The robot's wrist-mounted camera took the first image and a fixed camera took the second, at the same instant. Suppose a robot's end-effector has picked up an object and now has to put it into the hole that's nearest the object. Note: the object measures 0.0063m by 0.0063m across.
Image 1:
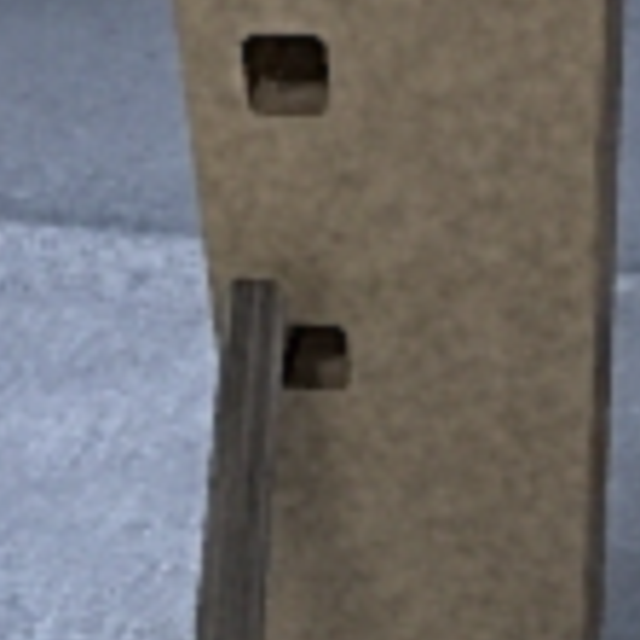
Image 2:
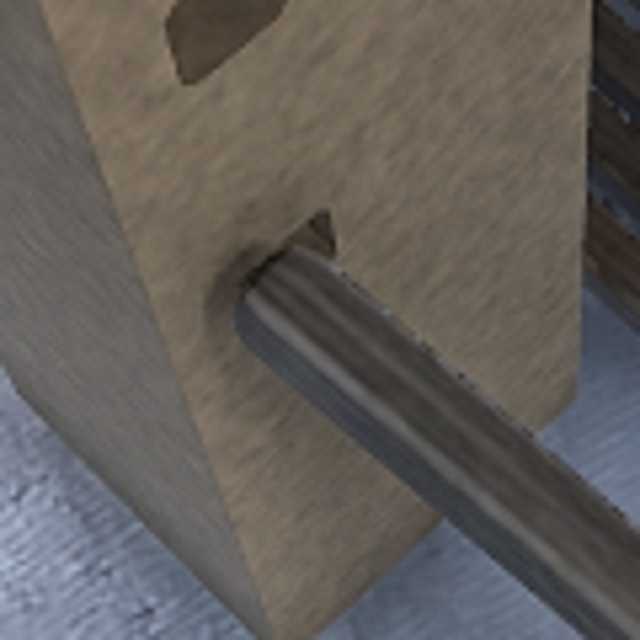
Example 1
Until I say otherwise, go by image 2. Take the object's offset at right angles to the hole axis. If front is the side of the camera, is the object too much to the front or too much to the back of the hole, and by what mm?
Too much to the front, 11 mm.

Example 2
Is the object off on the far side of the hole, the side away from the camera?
No

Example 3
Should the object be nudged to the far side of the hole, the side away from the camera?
Yes

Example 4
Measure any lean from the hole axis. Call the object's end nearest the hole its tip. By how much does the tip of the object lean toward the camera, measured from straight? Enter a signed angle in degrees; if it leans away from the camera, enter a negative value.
16.8°

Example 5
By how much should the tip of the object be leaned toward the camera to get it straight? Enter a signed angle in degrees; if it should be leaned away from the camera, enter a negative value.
-16.8°
